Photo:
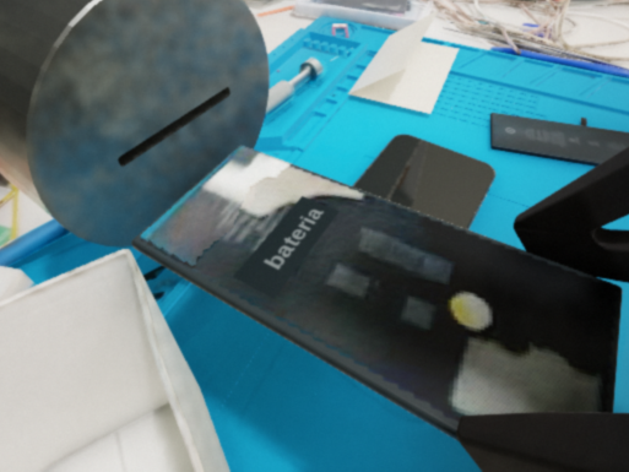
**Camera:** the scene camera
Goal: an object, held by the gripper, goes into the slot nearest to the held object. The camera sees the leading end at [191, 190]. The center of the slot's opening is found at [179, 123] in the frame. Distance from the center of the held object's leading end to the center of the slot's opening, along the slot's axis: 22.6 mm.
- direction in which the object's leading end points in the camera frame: [-0.85, -0.33, 0.42]

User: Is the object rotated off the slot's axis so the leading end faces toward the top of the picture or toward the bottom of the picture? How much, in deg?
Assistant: 5° down

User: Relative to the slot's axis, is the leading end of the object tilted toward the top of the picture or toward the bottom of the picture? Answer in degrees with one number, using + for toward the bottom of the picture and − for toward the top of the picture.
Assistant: 5
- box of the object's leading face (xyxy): [129, 144, 240, 246]

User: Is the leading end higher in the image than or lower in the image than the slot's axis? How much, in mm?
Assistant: 16.5 mm lower

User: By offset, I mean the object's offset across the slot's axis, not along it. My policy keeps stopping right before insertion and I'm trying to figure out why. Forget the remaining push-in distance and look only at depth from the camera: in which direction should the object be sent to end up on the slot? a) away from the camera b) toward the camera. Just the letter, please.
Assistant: a

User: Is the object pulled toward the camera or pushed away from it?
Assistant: pulled
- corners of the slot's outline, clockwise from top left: [117, 158], [228, 86], [230, 95], [121, 167]
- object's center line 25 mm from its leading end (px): [258, 220]
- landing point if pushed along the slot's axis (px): [144, 160]
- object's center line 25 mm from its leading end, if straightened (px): [254, 228]
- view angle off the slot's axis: 46°
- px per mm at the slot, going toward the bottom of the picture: 3.0
